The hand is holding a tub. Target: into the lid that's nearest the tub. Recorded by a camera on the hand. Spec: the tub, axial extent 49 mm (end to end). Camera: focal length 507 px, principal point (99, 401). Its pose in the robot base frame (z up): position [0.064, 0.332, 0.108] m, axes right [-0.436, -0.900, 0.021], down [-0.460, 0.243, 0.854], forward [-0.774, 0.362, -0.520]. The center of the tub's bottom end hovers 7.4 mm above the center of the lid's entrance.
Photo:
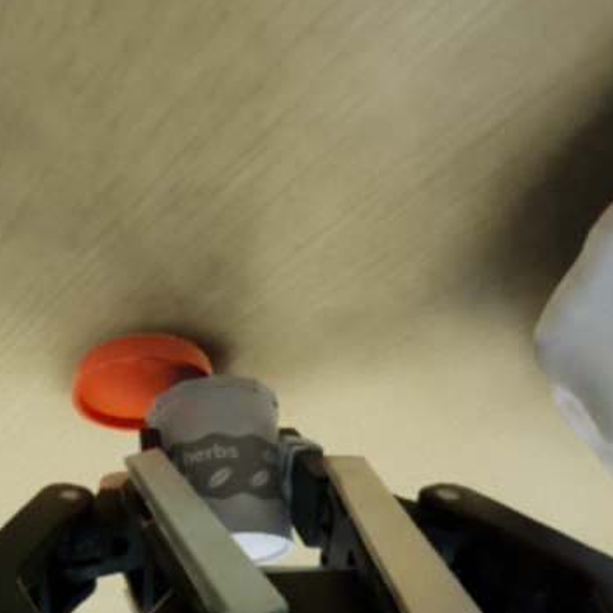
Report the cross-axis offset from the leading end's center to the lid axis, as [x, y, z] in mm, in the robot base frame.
[8.4, 21.6, 0.0]
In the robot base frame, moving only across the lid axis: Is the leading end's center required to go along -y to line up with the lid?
No
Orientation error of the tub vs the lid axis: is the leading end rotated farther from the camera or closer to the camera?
Farther
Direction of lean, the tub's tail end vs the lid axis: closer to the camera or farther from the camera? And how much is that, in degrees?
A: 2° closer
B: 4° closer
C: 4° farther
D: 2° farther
A
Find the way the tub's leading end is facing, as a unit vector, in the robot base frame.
[-0.03, 0.00, -1.00]
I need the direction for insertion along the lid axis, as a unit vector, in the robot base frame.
[0.00, 0.00, -1.00]
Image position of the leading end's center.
(210, 412)
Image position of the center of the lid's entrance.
(143, 398)
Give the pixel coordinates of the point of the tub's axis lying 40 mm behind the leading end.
(226, 522)
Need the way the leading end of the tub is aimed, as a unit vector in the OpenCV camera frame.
[0.00, -0.84, 0.54]
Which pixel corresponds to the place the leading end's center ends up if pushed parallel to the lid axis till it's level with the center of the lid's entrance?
(207, 394)
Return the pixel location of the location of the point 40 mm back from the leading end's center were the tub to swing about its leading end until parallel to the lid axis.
(227, 523)
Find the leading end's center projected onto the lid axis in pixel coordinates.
(144, 416)
